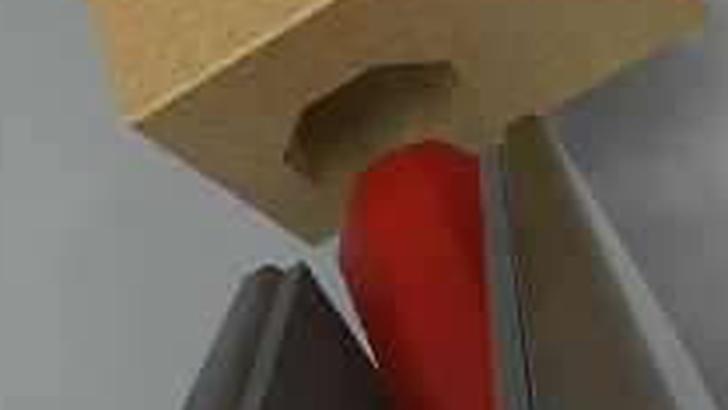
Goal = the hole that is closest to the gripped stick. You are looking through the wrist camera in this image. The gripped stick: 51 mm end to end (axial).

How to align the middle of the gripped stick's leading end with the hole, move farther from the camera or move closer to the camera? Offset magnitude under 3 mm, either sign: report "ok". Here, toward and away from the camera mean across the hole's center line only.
closer
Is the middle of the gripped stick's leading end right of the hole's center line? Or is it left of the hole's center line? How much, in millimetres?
right, 0.2 mm
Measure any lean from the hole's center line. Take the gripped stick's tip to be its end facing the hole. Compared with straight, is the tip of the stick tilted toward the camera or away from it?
The tip is tilted 4° toward the camera.
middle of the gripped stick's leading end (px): [403, 172]
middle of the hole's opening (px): [381, 126]
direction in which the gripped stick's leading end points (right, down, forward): [-0.37, -0.80, 0.46]
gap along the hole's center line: 3.3 mm
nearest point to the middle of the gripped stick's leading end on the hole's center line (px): [393, 154]
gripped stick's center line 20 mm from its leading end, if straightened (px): [483, 353]
